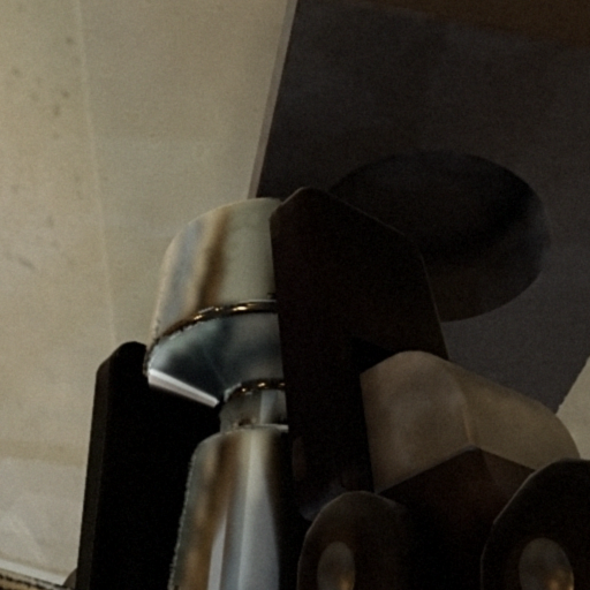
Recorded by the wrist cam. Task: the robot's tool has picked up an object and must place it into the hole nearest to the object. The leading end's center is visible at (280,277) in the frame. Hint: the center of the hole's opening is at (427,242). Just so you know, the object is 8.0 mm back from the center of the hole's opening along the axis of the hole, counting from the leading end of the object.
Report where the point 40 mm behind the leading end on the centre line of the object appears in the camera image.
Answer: (270,570)
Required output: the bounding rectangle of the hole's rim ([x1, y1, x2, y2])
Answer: [309, 150, 550, 322]
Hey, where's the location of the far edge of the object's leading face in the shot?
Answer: (286,349)
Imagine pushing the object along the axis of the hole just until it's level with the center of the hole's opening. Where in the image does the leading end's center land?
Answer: (284,238)
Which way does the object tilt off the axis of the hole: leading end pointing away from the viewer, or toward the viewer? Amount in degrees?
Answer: toward, 4°
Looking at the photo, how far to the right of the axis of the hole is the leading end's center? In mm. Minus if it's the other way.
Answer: -22.3
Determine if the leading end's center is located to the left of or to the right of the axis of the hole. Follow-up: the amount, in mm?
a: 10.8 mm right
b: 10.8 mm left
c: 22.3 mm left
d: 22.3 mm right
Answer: c
